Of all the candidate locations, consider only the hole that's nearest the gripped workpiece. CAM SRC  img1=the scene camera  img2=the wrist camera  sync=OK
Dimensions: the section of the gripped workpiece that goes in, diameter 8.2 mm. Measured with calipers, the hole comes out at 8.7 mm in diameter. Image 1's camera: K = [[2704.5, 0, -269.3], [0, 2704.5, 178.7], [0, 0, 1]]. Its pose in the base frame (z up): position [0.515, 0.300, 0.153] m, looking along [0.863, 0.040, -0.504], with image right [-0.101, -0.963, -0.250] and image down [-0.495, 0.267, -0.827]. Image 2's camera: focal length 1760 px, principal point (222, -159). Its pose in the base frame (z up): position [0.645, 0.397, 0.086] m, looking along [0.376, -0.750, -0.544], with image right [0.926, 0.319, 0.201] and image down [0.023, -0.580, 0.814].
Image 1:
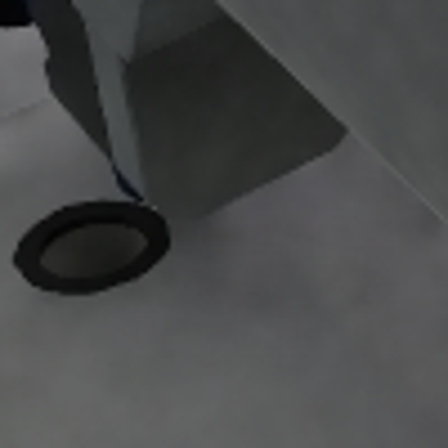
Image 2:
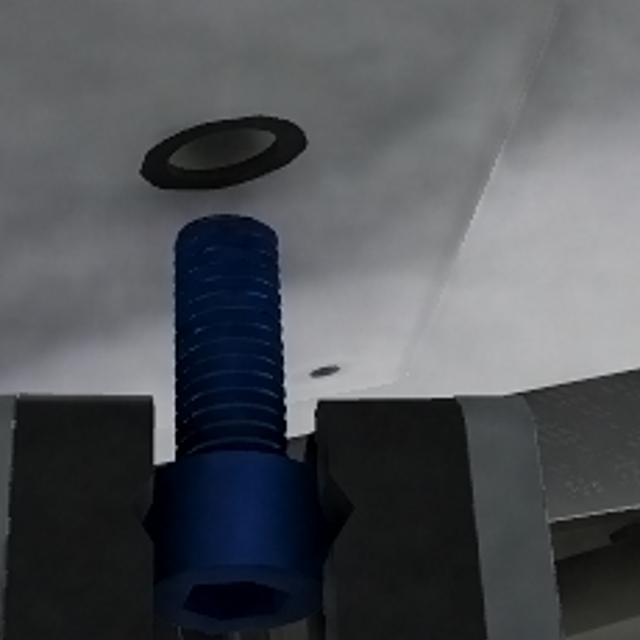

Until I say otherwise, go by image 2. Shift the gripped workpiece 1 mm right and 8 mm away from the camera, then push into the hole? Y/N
No. That move goes the wrong way. Tilt the gripped workpiece's rear end 9° right and 10° away from the camera, pivoting on its leading end. Move the gripped workpiece 1 mm right and 8 mm towards the camera. Then guide it straight in.
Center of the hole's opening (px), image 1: (92, 245)
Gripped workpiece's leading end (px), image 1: (168, 171)
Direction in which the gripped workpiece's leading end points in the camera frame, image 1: [0.31, 0.67, 0.67]
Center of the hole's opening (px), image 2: (223, 155)
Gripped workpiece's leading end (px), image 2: (225, 238)
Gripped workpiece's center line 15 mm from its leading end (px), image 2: (231, 420)
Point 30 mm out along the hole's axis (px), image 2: (313, 563)
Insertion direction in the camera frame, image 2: [-0.20, -0.81, 0.54]
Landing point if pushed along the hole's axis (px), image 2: (216, 195)
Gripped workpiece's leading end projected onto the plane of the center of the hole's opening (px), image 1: (176, 208)
